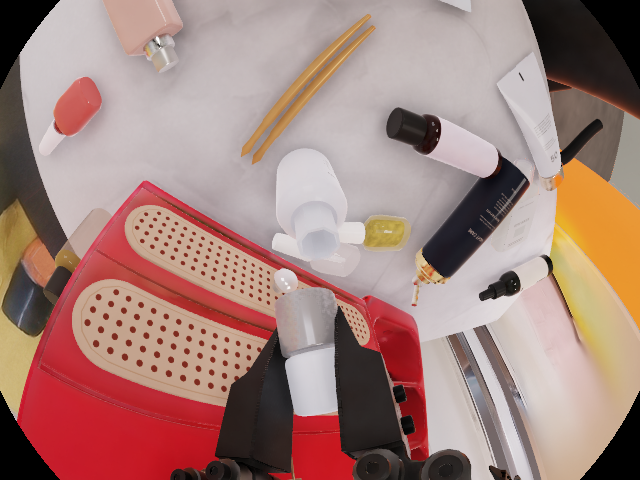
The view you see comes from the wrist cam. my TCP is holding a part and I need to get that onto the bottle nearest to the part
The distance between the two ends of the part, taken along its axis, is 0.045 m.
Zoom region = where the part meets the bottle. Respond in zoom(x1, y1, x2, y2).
zoom(160, 180, 420, 440)
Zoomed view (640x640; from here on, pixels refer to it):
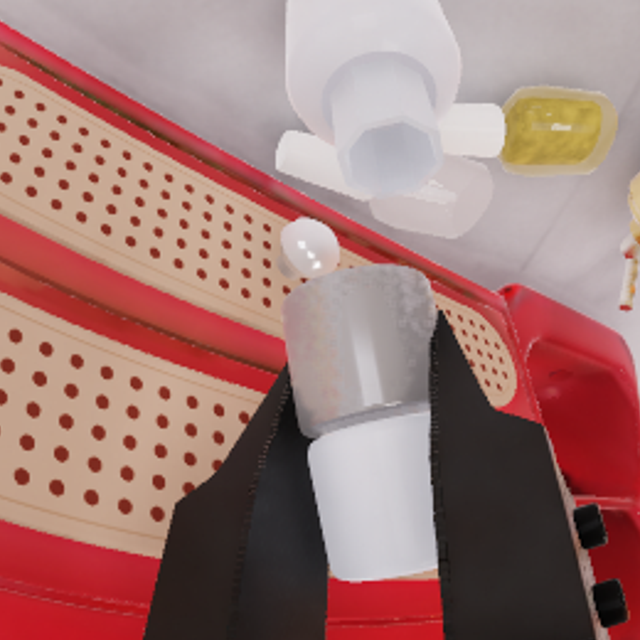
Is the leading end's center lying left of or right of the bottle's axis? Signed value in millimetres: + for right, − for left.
-10
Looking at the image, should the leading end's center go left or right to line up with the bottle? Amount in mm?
right, 10 mm
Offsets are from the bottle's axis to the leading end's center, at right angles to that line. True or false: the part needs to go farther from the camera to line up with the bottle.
False
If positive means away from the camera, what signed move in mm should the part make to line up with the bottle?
-9 mm
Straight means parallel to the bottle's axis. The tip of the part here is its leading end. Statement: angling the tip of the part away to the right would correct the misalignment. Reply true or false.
true
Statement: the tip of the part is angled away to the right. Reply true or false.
false
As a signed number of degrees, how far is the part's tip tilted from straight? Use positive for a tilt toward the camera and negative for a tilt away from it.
+14.7°
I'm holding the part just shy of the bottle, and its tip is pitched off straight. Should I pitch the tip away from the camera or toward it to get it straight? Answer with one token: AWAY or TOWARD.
AWAY
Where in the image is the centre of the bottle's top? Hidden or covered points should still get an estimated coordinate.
(391, 159)
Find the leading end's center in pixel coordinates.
(354, 295)
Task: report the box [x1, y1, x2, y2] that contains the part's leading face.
[279, 261, 428, 322]
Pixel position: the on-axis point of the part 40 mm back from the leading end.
(407, 535)
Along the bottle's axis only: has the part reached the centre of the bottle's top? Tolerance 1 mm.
no
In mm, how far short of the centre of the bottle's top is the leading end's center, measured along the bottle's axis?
22 mm
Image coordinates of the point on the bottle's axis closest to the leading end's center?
(411, 253)
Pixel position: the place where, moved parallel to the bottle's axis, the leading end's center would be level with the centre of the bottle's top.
(343, 200)
